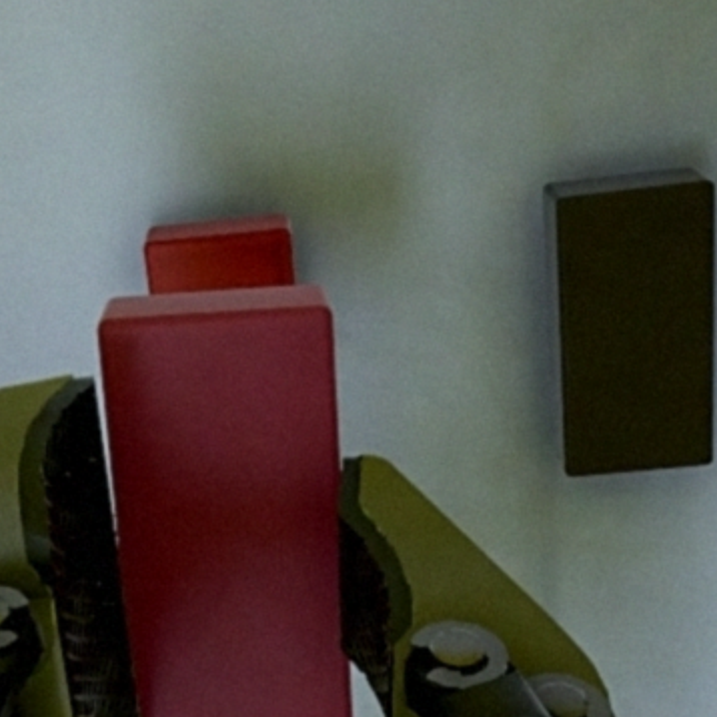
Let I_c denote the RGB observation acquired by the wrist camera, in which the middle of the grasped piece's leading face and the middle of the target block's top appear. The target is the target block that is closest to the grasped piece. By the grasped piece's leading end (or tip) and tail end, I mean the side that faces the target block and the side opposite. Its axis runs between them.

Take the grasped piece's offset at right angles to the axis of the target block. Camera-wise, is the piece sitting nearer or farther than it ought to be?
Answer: nearer
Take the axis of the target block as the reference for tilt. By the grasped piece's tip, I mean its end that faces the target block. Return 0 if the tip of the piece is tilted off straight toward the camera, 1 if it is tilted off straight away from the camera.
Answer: 1
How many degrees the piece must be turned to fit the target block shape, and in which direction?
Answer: 2.0° counterclockwise
